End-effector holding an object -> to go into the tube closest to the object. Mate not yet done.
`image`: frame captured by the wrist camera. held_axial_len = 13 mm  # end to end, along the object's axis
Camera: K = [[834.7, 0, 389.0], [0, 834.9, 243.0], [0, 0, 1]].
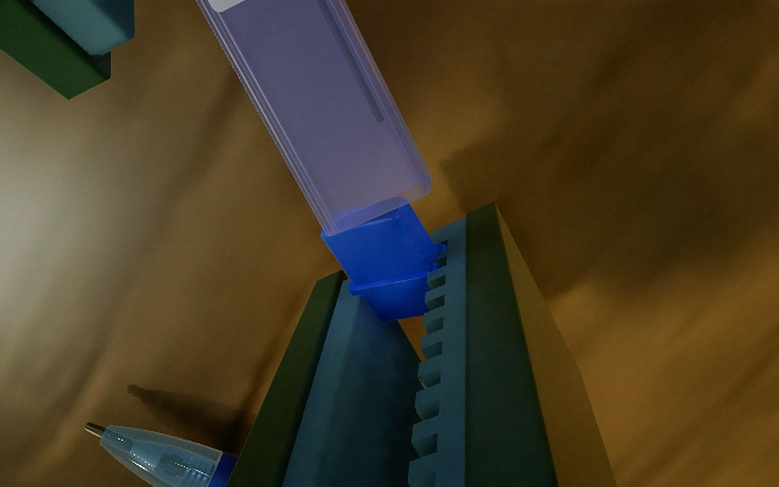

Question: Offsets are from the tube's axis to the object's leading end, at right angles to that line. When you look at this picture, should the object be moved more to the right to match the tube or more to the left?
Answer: right

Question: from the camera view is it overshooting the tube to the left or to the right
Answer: to the left

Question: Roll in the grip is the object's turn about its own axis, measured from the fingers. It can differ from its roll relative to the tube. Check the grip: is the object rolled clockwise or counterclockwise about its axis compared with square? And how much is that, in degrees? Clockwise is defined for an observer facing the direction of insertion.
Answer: 18° counterclockwise

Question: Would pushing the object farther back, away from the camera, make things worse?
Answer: Yes

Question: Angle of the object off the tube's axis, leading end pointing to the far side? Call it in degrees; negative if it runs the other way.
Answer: -13

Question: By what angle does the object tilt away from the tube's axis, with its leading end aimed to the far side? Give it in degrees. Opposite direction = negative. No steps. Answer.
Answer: -13

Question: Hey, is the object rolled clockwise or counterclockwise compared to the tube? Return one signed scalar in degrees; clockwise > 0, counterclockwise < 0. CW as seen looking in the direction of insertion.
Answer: -19

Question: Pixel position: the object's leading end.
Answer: (360, 214)

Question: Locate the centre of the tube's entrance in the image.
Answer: (380, 207)

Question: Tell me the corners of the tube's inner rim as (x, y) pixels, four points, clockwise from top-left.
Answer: (338, 219), (427, 180), (425, 194), (332, 234)

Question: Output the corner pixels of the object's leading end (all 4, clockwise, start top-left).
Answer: (327, 212), (406, 193), (397, 216), (316, 235)

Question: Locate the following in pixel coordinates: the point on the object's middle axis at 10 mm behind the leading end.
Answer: (407, 285)

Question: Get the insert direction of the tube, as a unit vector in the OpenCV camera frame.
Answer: [-0.44, -0.84, -0.33]

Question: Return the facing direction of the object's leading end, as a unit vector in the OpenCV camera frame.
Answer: [-0.46, -0.71, -0.53]

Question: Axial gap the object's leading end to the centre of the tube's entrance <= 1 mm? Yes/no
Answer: yes

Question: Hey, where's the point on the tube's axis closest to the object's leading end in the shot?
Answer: (384, 215)

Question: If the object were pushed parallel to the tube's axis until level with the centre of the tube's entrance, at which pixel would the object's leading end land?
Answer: (357, 207)
